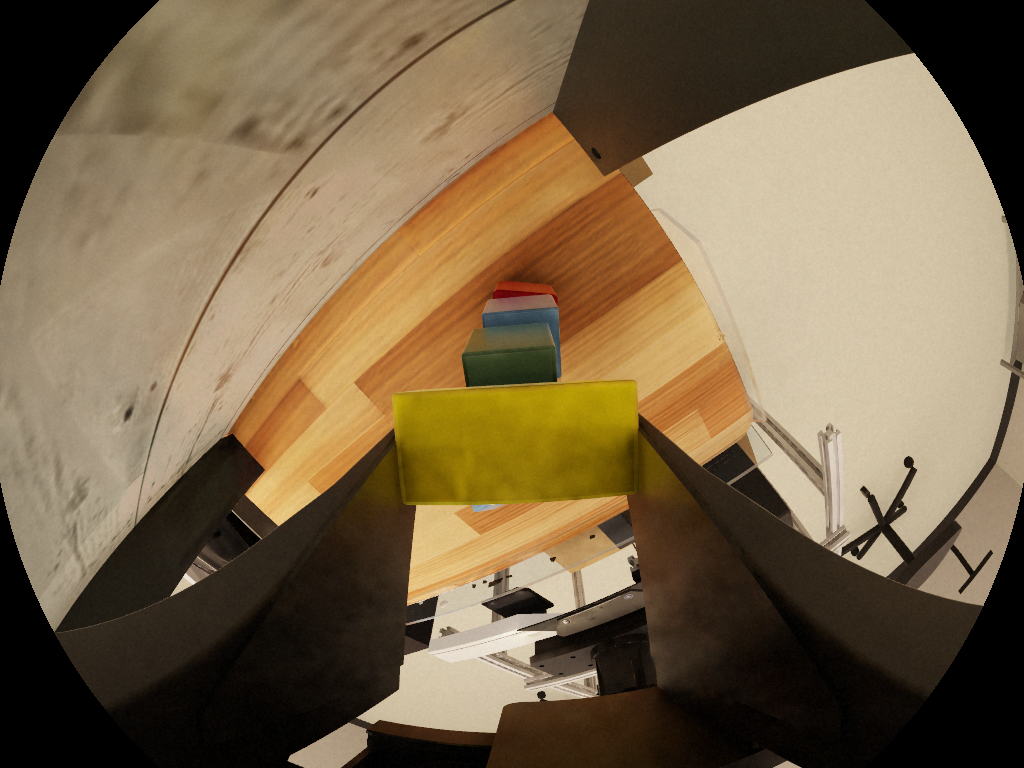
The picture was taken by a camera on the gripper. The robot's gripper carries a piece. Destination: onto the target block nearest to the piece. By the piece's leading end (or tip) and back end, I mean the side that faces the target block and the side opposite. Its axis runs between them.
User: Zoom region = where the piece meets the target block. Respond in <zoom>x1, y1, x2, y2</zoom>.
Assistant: <zoom>390, 260, 740, 610</zoom>
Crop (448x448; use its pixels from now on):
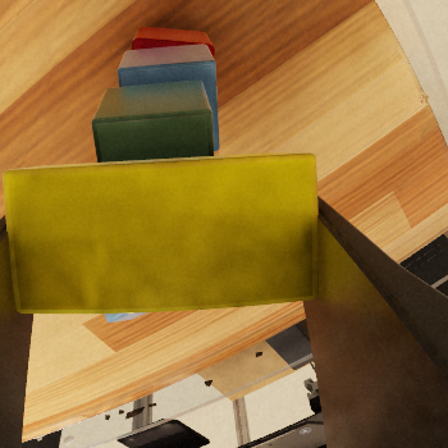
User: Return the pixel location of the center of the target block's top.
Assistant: [156, 170]
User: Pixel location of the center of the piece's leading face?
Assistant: [164, 217]
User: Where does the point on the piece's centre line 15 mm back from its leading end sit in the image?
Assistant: [163, 227]
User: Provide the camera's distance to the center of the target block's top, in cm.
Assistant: 11.4 cm
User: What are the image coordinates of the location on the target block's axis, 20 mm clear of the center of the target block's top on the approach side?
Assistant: [155, 212]
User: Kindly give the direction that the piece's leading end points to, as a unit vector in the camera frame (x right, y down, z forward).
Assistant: [0.03, -0.02, 1.00]
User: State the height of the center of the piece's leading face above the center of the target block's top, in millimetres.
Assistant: 6.9
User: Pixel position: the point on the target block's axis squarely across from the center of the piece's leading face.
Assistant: [156, 183]
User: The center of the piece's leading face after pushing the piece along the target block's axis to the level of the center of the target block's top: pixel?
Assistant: [164, 203]
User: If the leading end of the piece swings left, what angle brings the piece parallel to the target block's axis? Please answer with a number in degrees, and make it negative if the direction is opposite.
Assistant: 1
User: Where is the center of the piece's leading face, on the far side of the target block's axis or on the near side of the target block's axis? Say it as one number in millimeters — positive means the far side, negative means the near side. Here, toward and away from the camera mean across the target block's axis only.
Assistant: 9.4
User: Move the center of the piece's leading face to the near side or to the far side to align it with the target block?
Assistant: near side
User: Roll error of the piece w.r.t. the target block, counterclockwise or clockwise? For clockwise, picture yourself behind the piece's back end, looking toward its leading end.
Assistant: clockwise
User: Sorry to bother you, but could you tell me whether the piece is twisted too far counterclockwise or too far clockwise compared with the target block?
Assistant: Clockwise
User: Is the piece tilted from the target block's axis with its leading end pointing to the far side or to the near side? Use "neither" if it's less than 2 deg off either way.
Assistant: far side
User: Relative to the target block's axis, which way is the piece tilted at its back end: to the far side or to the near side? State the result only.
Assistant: near side
